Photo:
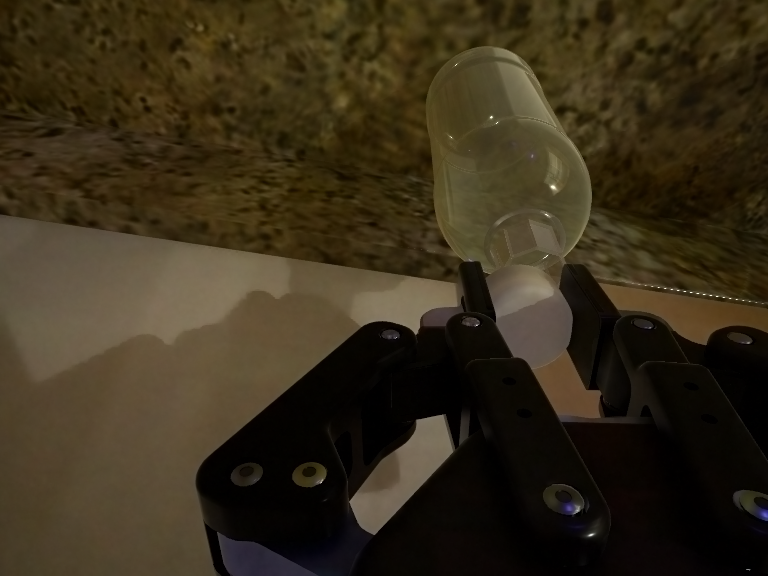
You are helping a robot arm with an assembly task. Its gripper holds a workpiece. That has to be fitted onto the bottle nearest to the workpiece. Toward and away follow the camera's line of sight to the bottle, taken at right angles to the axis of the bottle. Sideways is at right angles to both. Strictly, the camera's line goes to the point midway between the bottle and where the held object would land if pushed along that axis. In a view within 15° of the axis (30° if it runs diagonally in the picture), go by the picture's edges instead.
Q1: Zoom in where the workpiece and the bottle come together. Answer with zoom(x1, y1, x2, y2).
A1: zoom(410, 190, 630, 410)
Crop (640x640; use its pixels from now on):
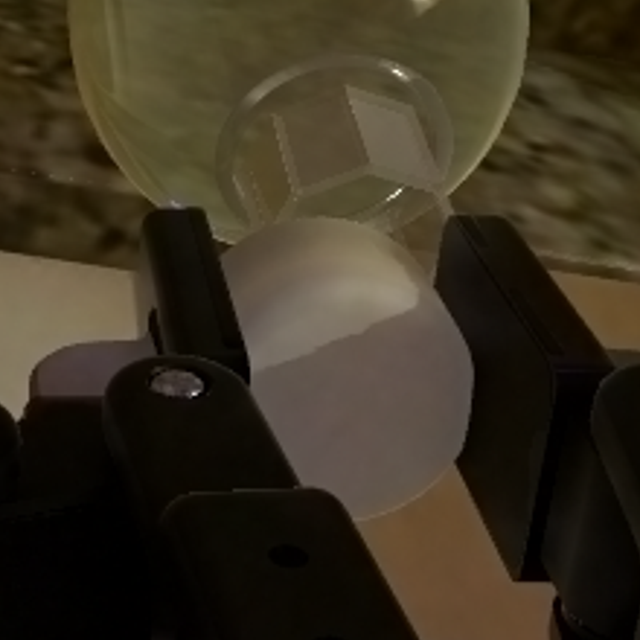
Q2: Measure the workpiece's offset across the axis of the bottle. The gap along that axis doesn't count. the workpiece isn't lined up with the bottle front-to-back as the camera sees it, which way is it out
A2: back, away from the camera
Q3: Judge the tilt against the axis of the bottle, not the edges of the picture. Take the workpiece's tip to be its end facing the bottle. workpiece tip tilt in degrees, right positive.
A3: -4
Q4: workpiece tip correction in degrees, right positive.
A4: 4
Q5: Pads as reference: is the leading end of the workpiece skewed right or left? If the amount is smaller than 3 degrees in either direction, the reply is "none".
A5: none
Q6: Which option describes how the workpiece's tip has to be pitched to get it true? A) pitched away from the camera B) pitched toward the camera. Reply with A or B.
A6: B
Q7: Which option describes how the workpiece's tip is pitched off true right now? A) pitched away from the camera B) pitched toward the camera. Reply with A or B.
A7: A
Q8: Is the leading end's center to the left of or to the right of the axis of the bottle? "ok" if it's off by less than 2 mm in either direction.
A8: Left
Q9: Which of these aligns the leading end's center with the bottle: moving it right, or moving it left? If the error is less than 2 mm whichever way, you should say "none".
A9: Right
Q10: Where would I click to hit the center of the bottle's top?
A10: (360, 247)
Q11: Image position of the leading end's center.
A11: (310, 336)
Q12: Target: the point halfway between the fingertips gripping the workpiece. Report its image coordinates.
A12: (313, 291)
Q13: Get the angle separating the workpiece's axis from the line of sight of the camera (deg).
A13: 24 degrees
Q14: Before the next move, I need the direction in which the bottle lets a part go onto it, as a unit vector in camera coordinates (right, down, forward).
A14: [0.03, -0.63, 0.77]
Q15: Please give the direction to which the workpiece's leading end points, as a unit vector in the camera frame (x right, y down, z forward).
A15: [0.07, -0.35, 0.93]
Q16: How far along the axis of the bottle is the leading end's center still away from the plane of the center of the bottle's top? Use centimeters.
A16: 0.77 cm
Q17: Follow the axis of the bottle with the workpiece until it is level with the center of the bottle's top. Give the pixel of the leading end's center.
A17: (298, 291)
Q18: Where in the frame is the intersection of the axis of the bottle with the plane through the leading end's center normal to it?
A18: (373, 291)
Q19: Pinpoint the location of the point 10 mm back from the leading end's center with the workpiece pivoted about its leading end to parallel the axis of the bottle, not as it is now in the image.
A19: (325, 398)
